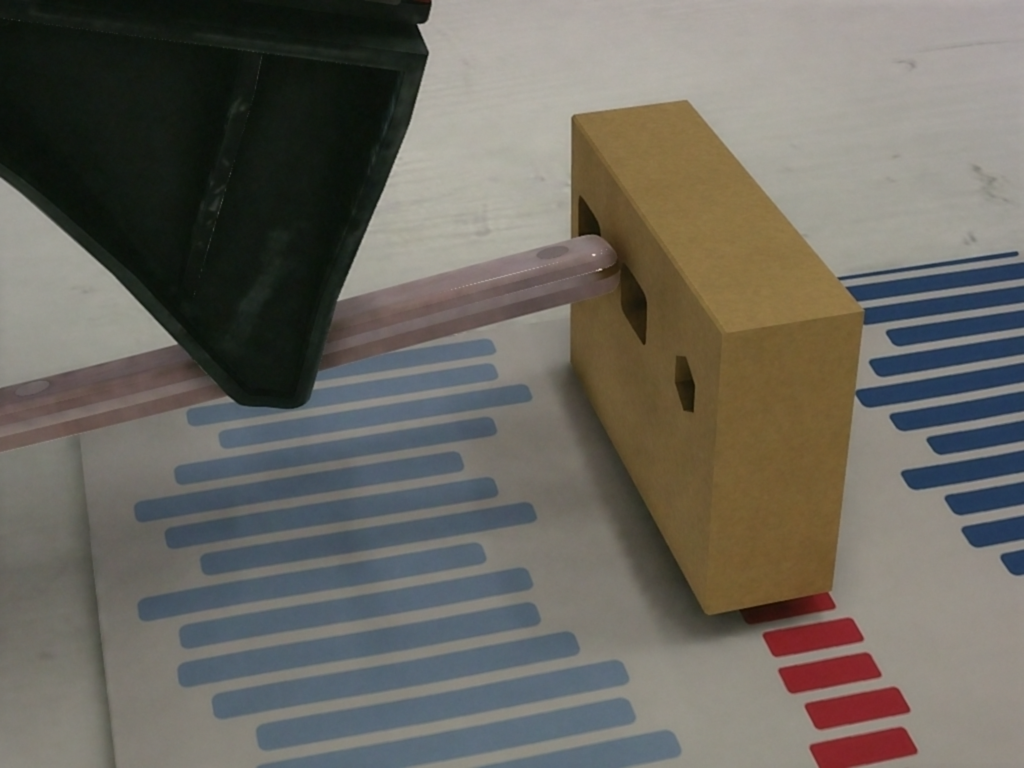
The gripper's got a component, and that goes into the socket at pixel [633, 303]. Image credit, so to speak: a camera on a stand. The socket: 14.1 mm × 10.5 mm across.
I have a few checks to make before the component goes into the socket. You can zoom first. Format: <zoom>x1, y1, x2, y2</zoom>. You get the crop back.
<zoom>390, 80, 730, 420</zoom>
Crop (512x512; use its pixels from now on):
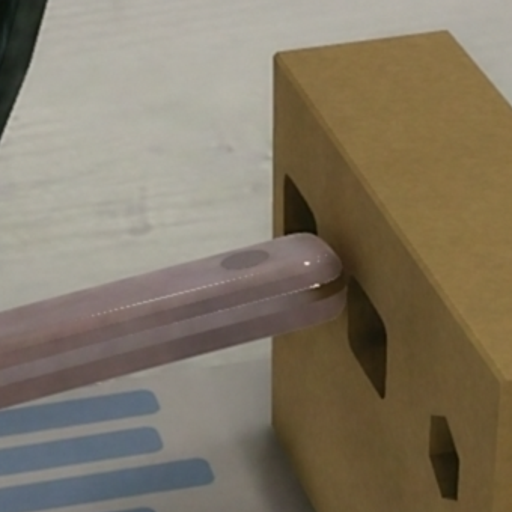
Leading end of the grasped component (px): (343, 269)
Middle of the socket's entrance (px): (366, 335)
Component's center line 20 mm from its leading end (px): (178, 312)
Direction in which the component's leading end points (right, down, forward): [0.96, -0.26, 0.09]
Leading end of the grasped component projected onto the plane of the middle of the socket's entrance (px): (345, 268)

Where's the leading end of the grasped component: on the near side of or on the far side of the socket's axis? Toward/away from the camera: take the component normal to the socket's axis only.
Far side

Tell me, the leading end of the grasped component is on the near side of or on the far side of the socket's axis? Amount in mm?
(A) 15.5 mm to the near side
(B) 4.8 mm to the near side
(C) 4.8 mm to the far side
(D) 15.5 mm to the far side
C

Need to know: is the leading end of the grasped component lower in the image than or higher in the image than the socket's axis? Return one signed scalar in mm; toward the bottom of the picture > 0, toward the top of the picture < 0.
-8.1

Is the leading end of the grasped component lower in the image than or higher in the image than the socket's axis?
Higher

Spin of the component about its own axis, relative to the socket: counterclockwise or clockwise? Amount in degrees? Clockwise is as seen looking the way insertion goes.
Counterclockwise, 12.6 degrees

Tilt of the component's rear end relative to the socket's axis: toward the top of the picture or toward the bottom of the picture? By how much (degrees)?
Down, 6.2 degrees

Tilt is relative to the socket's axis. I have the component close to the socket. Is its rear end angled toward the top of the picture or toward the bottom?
Bottom

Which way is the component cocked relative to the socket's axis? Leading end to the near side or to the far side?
Near side

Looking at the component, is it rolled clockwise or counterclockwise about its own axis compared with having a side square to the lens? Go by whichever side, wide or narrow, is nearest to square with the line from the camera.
Clockwise
